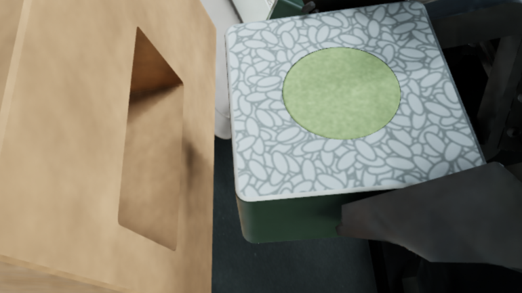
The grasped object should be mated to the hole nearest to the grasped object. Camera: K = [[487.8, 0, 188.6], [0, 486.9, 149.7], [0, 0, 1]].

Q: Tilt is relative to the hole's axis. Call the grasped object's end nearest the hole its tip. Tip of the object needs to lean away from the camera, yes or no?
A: Yes

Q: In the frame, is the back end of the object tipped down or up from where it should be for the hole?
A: down

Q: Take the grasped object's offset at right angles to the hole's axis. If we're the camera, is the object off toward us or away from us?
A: toward us

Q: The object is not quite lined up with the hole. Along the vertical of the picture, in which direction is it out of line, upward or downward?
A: Downward

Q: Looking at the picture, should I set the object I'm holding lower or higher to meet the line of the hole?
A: higher

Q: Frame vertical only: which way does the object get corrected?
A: Toward the top
